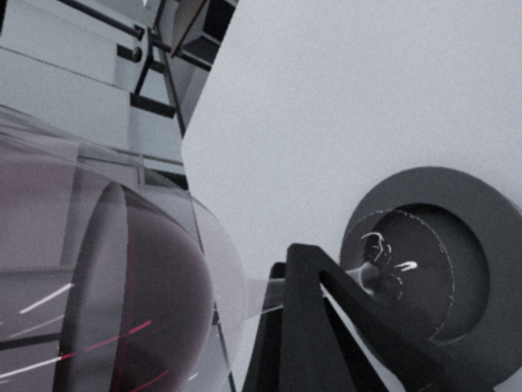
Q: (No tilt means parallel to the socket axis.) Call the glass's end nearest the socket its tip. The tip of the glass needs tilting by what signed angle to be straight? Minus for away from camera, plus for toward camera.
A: +3°

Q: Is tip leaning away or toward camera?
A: away

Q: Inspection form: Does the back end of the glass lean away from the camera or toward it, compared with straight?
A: The back end leans 3° toward the camera.

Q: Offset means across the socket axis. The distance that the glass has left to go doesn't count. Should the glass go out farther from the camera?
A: No
